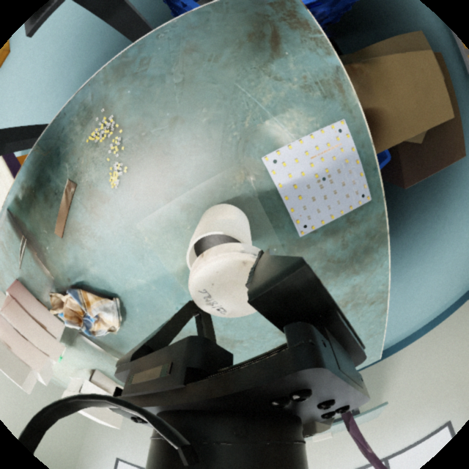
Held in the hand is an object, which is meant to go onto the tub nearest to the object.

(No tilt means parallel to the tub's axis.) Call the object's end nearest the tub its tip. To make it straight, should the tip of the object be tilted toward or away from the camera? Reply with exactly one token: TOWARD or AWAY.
AWAY
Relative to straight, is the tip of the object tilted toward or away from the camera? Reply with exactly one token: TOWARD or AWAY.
TOWARD
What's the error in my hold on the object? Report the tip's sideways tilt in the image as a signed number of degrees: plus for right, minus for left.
-6.1°
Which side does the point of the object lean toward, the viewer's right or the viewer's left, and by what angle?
The viewer's left, 6.1°
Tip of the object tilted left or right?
Left
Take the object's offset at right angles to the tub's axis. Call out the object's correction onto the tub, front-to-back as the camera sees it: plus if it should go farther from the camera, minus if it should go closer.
-2 mm
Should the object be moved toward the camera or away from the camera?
toward the camera
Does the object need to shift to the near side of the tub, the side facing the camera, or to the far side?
near
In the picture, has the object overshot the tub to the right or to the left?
It has overshot to the right.
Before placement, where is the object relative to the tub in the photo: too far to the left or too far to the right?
It's too far to the right.
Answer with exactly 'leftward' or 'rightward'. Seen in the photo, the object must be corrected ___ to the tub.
leftward
